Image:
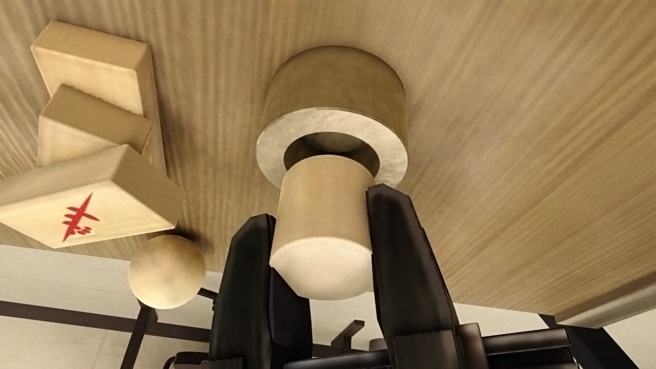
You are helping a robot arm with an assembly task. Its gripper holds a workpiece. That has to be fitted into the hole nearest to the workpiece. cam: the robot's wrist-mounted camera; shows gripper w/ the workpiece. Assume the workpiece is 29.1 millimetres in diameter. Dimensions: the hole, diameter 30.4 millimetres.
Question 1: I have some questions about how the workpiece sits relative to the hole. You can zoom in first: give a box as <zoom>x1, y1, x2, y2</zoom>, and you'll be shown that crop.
<zoom>190, 89, 470, 369</zoom>
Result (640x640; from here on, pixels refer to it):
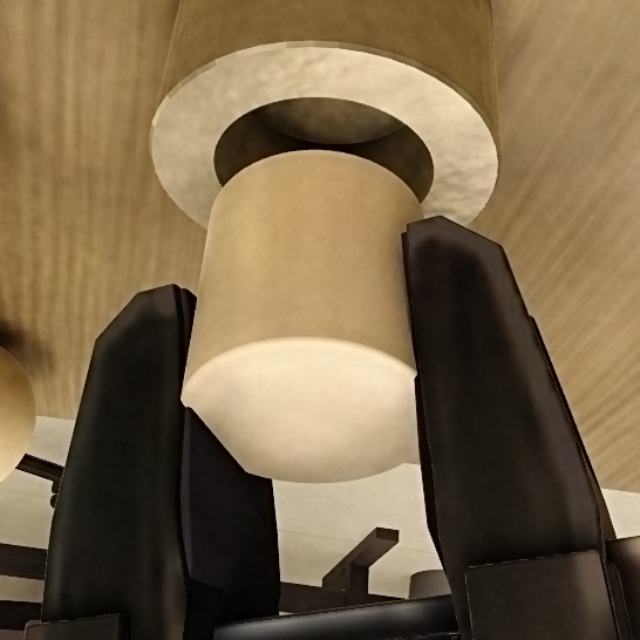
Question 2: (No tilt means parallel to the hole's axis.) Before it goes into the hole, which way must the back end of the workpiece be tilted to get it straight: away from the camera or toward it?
The back end must be tilted 9.9° away from the camera.
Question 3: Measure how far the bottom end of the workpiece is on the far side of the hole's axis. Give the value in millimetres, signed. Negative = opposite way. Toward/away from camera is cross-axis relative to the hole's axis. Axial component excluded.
2
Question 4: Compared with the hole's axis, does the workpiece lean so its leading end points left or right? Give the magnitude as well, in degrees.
1.7° left
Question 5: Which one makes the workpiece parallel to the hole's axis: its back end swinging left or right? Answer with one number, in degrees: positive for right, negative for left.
-1.7
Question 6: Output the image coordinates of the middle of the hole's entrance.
(323, 172)
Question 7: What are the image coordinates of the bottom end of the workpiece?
(317, 230)
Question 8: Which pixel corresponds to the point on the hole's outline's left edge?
(213, 163)
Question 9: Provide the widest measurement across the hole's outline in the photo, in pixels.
220
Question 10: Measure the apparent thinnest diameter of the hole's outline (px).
137
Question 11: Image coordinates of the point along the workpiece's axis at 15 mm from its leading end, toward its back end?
(313, 317)
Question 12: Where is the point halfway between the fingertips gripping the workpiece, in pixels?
(312, 295)
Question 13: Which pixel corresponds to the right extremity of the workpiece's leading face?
(424, 237)
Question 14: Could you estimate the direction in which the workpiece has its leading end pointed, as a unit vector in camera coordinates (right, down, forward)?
[0.03, -0.71, 0.71]
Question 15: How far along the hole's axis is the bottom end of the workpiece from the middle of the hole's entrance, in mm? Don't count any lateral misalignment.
8 mm
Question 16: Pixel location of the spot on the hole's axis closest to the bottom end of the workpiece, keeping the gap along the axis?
(319, 221)
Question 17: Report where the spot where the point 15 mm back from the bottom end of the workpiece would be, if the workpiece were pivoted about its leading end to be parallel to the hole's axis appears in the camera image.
(309, 328)
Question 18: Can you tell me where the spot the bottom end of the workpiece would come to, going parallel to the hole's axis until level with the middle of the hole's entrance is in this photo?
(321, 181)
